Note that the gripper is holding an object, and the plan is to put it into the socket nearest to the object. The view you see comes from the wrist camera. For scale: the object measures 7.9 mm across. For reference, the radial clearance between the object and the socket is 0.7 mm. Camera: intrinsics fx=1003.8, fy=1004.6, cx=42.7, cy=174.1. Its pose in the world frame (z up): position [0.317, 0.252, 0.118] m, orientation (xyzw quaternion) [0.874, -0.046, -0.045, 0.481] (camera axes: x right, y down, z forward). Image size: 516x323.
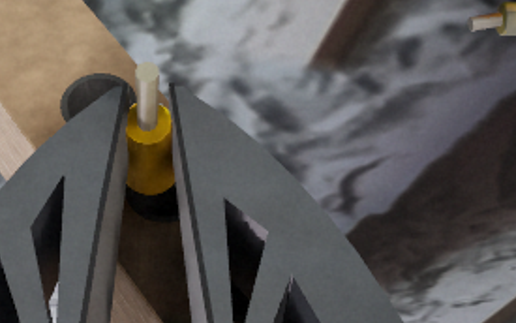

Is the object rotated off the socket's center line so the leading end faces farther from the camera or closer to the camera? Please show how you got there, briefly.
If it were straight, the object would be seen about 33° from end-on
It's seen about 23° from end-on
Its rear end leans 33 - 23 = 10° closer to the camera, so its leading end points farther from the camera
=> Farther
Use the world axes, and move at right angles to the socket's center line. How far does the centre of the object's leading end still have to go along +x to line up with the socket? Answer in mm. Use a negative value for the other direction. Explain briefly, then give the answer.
Move right ≈ 1.9 mm, along [1.00, 0.00, -0.02]
Move farther from the camera ≈ -1.6 mm, along [-0.02, 0.00, -1.00]
x: 1.9 × 1.0 + -1.6 × -0.02 = 1.9 mm
=> 1.9
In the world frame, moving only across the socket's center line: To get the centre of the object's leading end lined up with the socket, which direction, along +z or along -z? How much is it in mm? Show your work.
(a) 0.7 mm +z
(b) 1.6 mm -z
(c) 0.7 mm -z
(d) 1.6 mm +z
Move right ≈ 1.9 mm, along [1.00, 0.00, -0.02]
Move farther from the camera ≈ -1.6 mm, along [-0.02, 0.00, -1.00]
z: 1.9 × -0.02 + -1.6 × -1.0 = 1.6 mm
=> d
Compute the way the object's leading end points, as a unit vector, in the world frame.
[-0.01, -0.99, -0.16]
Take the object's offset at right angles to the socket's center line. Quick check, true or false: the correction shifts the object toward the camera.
True
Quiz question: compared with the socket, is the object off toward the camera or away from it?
Away from it
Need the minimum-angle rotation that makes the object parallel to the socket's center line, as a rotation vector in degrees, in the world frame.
[-9, 0, 0]
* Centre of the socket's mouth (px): (165, 186)
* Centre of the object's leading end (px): (150, 168)
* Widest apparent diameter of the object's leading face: 59 px
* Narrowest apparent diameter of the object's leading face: 53 px
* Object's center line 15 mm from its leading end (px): (147, 120)
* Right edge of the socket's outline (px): (200, 185)
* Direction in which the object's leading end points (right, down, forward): [0.12, 0.39, 0.91]
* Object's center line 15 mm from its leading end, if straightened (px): (146, 103)
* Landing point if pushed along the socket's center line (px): (151, 177)
